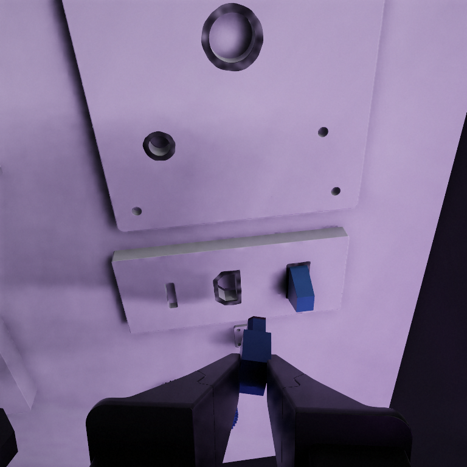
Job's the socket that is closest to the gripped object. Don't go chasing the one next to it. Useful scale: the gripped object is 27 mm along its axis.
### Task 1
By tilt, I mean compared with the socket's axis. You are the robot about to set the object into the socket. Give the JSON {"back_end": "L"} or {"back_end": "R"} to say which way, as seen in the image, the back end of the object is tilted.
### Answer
{"back_end": "L"}
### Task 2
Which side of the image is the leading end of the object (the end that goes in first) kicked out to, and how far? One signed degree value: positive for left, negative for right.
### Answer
-10°
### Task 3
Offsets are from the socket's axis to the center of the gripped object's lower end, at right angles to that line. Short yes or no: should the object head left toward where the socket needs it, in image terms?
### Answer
Yes
